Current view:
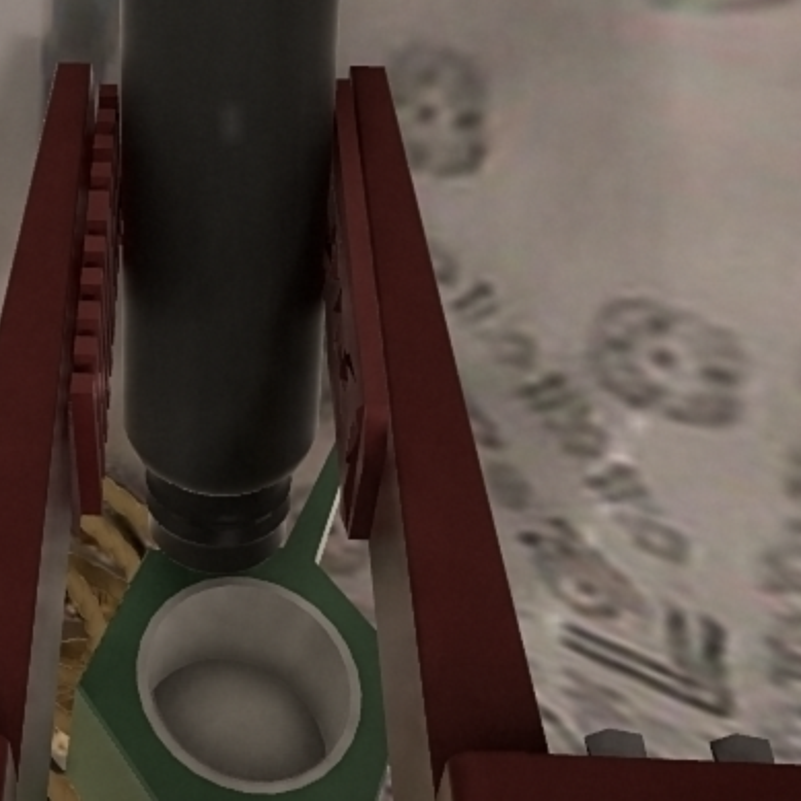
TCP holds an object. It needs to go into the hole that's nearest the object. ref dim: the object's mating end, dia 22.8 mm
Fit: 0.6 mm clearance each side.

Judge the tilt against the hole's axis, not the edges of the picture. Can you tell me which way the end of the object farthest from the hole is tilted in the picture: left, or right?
Left

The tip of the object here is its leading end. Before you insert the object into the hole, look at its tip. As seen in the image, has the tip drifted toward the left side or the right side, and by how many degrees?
The right side, 9 degrees

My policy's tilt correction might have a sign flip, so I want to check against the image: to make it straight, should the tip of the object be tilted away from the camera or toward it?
The tip should be tilted away from the camera.

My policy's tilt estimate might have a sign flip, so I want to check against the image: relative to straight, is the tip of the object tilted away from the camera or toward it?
The tip is tilted toward the camera.

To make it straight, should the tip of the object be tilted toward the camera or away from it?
The tip should be tilted 12° away from the camera.

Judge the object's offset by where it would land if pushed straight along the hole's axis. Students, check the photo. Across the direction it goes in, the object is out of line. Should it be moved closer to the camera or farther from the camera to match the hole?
Closer

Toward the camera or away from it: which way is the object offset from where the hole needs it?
Away

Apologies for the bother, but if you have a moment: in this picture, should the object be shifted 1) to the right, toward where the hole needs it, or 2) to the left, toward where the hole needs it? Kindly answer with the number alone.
1
